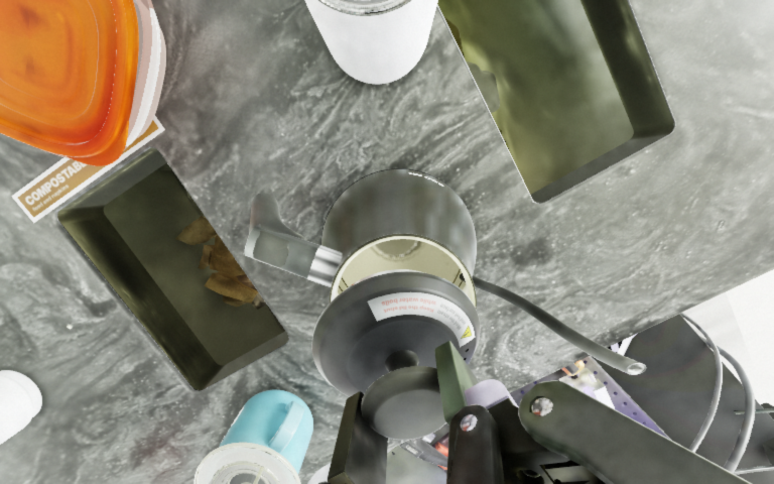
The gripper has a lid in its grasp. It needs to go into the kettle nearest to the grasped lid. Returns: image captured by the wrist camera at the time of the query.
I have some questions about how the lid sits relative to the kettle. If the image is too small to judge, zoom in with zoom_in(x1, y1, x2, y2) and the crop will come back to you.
zoom_in(210, 150, 520, 460)
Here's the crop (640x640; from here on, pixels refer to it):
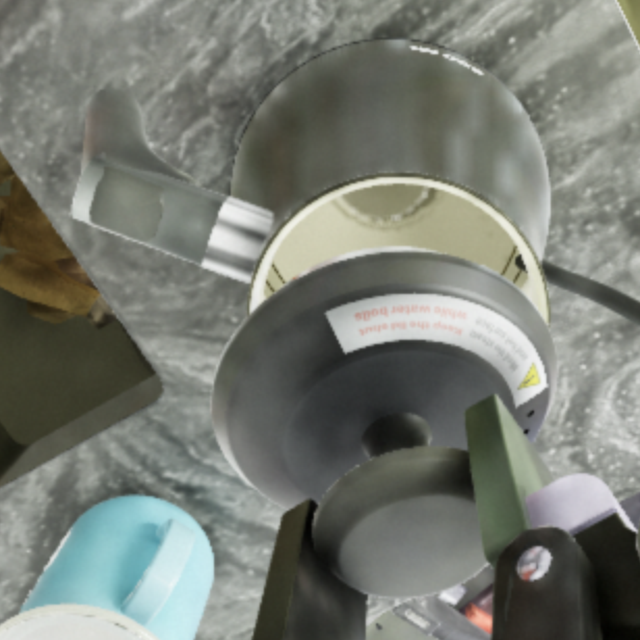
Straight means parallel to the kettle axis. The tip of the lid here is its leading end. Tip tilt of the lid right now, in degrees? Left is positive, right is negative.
+7.7°
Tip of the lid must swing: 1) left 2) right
2
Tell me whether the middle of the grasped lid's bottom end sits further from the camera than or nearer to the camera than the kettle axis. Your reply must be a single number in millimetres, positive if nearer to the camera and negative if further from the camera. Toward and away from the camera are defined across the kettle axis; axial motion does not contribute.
-4.2
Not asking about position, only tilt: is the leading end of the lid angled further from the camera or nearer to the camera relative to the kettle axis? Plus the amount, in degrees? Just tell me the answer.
Nearer, 16.0 degrees
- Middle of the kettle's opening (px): (398, 323)
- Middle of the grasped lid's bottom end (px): (381, 363)
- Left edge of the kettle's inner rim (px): (255, 327)
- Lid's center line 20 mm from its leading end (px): (394, 428)
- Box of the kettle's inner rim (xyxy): [256, 184, 541, 449]
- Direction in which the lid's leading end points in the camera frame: [-0.13, -0.46, 0.88]
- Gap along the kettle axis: 14.1 mm
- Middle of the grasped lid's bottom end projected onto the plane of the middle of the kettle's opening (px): (380, 338)
